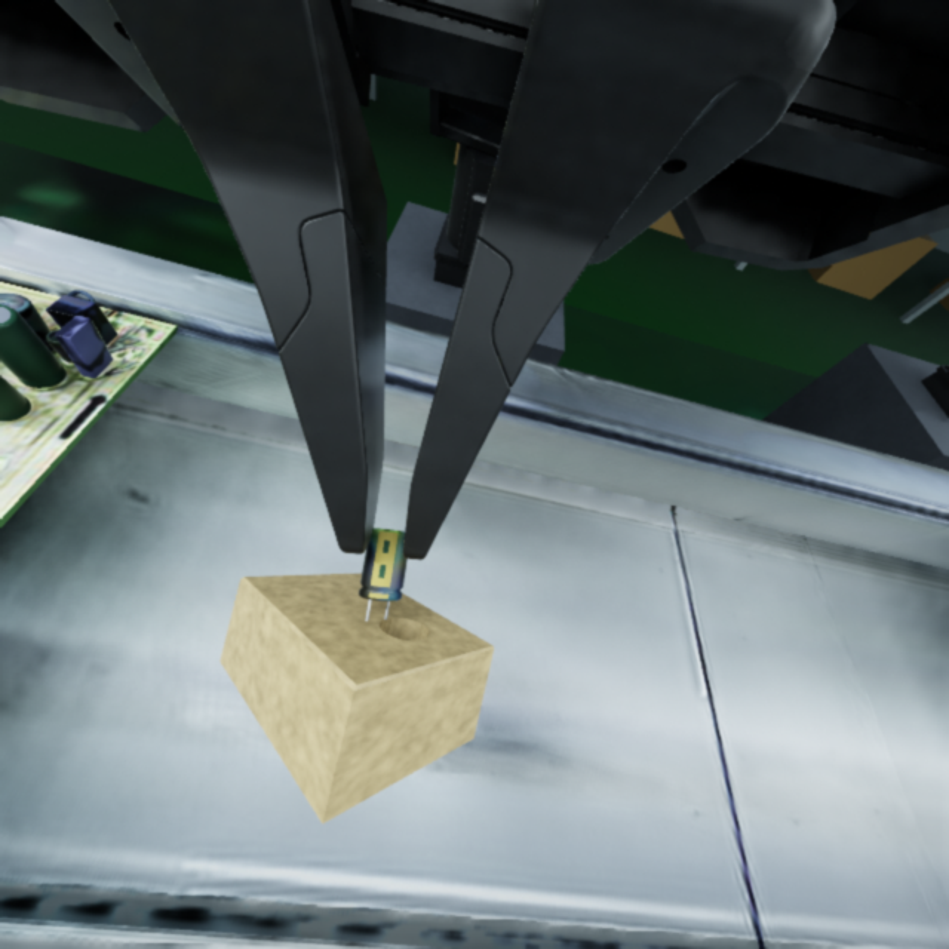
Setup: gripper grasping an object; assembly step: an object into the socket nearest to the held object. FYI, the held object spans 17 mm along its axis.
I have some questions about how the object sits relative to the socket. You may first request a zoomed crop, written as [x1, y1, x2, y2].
[280, 510, 480, 710]
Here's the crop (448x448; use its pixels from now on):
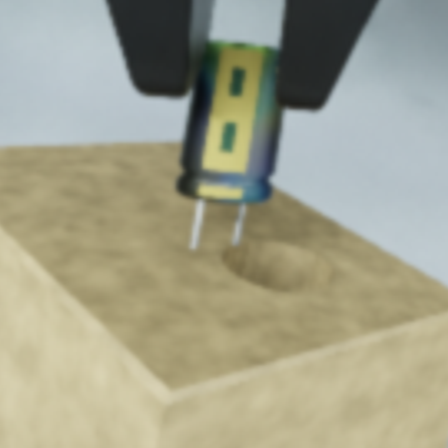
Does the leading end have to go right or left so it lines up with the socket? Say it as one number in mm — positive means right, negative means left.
5.7
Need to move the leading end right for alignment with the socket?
yes
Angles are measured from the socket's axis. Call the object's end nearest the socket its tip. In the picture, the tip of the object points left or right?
right
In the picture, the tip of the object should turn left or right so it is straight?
left
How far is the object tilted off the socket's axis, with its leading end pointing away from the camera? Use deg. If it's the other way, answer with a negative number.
-12
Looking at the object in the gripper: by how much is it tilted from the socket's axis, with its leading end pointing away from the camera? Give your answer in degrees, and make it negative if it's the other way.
-12
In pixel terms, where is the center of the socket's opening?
(278,265)
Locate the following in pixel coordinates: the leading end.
(215,247)
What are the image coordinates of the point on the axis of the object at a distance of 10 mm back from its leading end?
(233,128)
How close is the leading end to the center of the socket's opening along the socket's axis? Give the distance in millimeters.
0.5 mm
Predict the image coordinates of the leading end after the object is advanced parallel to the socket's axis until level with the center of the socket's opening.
(214,253)
